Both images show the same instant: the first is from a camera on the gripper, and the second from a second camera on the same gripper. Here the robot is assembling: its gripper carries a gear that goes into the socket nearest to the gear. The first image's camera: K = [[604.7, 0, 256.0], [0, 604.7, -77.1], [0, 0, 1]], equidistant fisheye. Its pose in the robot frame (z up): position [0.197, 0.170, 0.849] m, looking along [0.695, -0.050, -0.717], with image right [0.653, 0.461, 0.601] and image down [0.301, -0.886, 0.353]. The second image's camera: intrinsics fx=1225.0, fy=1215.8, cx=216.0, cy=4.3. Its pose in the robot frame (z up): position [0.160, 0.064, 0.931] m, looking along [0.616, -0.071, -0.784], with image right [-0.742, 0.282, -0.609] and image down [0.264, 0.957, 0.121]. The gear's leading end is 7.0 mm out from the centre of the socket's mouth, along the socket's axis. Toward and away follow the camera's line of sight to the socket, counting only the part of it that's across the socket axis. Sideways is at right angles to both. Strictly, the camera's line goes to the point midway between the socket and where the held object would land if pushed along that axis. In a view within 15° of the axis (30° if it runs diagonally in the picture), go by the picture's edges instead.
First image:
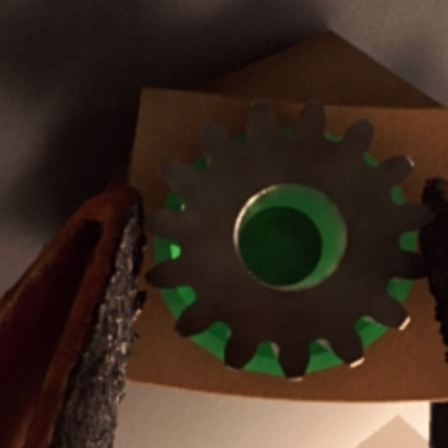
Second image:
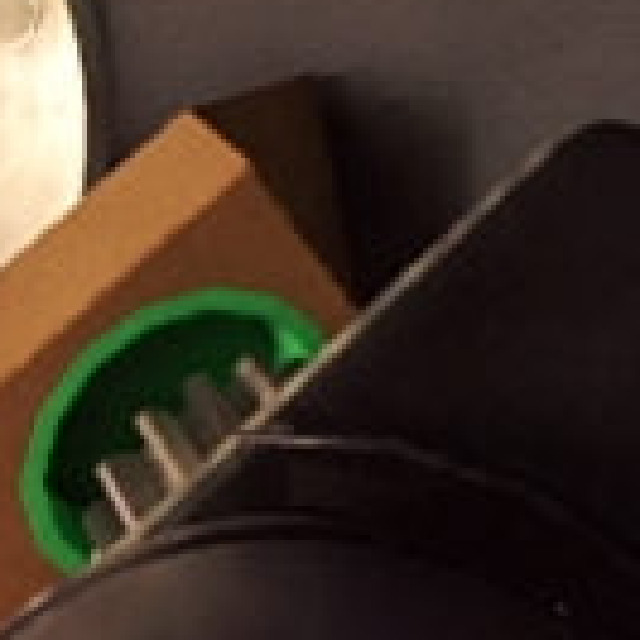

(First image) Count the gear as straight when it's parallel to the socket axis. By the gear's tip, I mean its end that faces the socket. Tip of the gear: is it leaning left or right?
Left.
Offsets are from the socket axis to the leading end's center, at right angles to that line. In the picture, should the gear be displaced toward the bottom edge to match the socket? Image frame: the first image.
Yes
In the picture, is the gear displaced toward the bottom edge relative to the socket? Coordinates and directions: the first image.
No
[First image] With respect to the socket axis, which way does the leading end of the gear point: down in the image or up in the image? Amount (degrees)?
Down, 8 degrees
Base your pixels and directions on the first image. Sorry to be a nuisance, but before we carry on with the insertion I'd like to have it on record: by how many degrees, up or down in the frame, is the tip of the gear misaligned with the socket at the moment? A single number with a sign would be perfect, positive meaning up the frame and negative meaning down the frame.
-8°
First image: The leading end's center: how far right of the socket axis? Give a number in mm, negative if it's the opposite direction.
-1.1
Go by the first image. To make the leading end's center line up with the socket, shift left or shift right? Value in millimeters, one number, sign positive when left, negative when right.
-1.1
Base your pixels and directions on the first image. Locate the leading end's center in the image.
(280, 246)
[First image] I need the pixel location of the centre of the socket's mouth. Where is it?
(285, 253)
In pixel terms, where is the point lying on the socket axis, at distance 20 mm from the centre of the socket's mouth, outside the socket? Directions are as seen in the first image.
(287, 264)
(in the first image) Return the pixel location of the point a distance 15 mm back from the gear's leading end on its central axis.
(285, 241)
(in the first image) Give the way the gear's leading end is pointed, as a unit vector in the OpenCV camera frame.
[-0.02, 0.55, 0.83]
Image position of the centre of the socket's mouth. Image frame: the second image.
(190, 446)
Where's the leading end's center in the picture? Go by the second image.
(222, 475)
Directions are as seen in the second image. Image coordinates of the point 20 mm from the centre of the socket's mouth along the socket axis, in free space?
(248, 531)
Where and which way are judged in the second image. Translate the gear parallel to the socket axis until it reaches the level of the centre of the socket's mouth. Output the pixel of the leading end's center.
(203, 447)
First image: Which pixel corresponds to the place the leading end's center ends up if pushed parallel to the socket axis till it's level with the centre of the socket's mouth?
(280, 243)
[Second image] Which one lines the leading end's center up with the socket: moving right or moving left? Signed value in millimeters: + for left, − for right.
1.4
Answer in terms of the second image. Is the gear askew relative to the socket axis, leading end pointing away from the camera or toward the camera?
Toward
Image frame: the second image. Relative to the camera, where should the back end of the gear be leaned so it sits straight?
Toward the camera
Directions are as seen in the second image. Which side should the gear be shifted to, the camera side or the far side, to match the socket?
The camera side, 1.8 mm.
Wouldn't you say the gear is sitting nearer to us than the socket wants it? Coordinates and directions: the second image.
No
